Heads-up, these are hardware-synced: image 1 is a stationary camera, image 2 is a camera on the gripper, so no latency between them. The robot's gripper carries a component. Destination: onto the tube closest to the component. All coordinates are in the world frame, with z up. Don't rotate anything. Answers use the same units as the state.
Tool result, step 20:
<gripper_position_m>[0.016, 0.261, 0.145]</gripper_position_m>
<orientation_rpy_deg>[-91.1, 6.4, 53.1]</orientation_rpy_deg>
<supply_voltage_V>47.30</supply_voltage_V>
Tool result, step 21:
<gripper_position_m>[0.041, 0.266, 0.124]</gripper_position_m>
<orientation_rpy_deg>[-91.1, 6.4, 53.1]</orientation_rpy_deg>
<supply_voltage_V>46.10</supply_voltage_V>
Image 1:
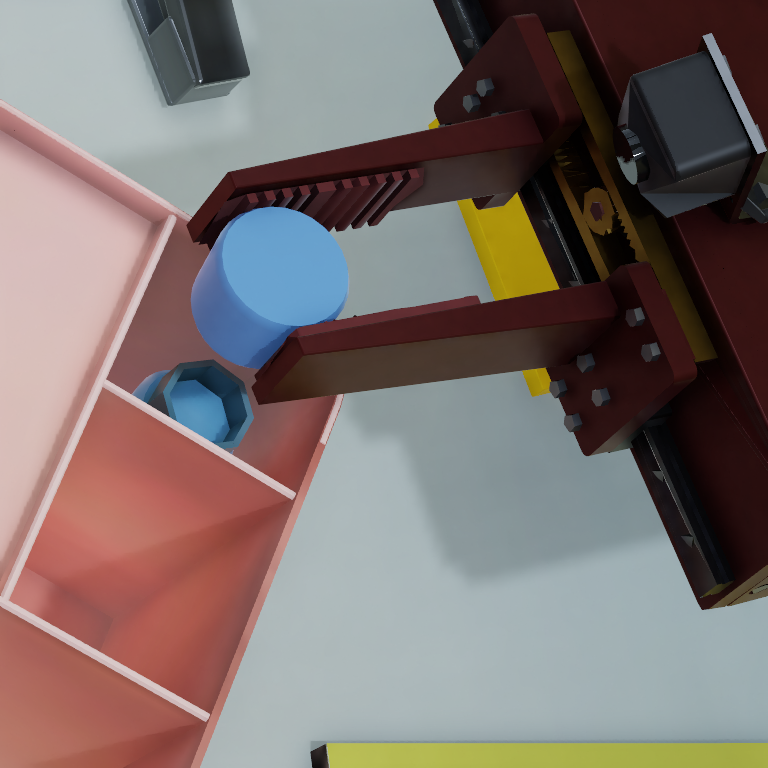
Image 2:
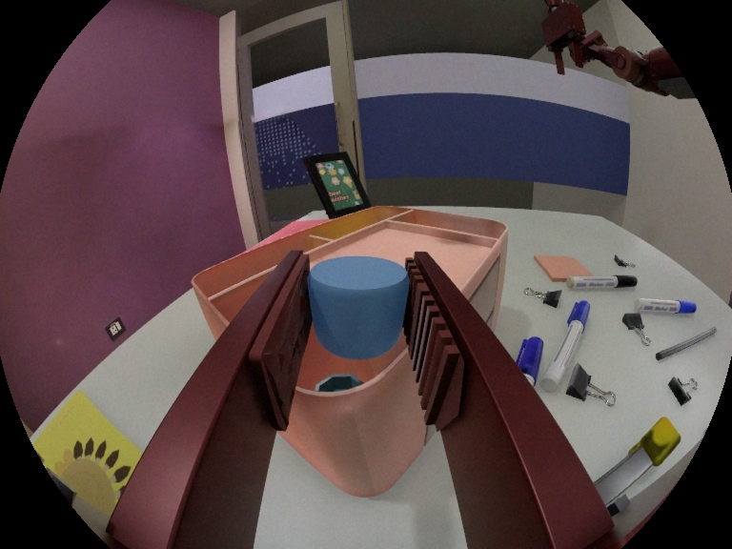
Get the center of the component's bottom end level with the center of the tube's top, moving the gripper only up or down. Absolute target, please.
[0.041, 0.266, 0.097]
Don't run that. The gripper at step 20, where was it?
[0.016, 0.261, 0.145]
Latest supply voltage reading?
46.10 V
